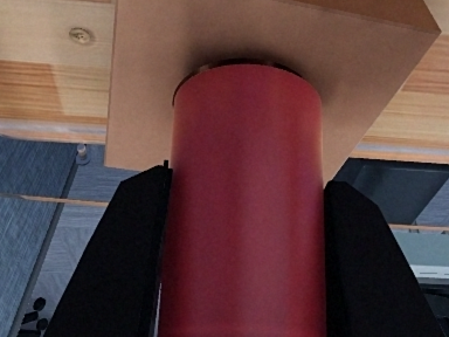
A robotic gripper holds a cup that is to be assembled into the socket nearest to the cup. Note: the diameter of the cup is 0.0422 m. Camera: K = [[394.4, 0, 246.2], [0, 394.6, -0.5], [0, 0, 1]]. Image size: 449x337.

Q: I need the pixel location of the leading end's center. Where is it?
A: (247, 108)

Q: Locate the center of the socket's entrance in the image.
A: (244, 108)

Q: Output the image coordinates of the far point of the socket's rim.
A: (244, 149)

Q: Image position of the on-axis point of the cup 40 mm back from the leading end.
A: (243, 273)

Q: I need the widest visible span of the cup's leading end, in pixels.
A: 147 px

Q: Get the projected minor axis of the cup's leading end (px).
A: 80 px

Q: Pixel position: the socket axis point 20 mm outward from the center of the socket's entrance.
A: (243, 172)

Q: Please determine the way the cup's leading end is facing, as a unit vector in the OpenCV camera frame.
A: [0.02, -0.68, 0.73]

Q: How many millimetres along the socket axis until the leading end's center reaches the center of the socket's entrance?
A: 3 mm

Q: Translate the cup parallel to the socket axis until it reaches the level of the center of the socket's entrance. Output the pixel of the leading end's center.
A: (247, 100)

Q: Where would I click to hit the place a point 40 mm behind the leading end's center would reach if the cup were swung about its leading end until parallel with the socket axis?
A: (247, 267)

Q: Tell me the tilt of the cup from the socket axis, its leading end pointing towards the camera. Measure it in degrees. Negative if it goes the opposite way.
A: 6

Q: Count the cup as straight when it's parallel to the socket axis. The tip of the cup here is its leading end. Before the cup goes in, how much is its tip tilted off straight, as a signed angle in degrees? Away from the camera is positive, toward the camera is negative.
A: -6°

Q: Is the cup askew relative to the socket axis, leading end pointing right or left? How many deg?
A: Right, 1°

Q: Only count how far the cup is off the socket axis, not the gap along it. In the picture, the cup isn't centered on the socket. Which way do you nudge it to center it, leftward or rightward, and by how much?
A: Leftward, 1 mm

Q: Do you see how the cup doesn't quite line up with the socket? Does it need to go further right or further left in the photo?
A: It needs to go further left.

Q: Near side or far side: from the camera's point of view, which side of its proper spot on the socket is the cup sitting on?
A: Near side

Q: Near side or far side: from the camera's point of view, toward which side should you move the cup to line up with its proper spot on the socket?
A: Far side

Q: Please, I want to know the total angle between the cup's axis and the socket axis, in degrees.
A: 6°

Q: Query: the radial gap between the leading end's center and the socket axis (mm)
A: 4 mm
